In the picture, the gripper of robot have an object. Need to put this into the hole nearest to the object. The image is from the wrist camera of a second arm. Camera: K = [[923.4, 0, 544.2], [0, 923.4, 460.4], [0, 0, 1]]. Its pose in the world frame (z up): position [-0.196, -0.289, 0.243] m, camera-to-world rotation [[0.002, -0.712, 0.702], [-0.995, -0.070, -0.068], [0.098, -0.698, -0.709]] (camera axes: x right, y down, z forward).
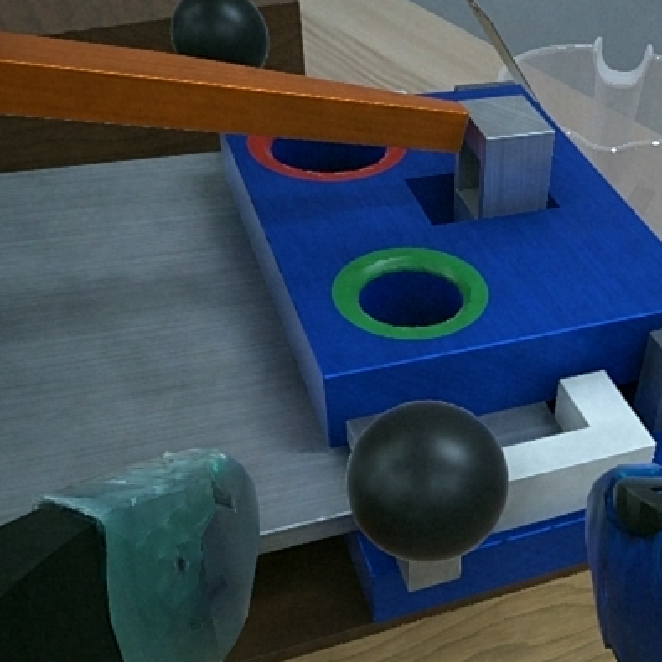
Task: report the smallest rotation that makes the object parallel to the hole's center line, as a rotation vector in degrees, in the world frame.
[-13, -6, -6]
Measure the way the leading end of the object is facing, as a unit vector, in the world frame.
[0.48, -0.85, -0.24]
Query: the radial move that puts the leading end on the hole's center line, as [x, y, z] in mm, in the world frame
[-1.0, -0.5, -9.9]
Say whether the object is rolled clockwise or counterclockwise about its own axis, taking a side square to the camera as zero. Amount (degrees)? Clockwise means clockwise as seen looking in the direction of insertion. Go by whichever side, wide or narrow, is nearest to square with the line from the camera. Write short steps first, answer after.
Across its leading end, its midline runs from (456, 148) to (466, 107)
Square to the camera, that would run from (459, 150) to (462, 105)
So it's rolled about 22° clockwise
=> clockwise, 22 degrees
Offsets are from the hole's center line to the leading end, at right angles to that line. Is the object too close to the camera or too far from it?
Too close
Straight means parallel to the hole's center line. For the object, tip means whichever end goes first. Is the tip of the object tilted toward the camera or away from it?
away
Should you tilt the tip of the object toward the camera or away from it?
toward
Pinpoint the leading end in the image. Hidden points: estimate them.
(461, 128)
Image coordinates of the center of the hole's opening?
(469, 177)
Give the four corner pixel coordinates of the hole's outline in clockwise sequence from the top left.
(462, 138), (480, 162), (477, 215), (460, 190)
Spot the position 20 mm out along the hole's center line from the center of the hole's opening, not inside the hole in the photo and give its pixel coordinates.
(371, 189)
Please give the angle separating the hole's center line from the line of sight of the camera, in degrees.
71 degrees
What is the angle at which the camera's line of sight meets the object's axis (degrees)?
60 degrees
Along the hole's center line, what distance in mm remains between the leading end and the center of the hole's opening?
1.8 mm
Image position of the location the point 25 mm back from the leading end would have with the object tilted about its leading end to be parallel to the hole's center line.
(331, 141)
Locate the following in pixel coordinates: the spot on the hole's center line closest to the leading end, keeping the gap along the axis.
(461, 178)
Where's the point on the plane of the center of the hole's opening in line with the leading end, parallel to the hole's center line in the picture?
(469, 127)
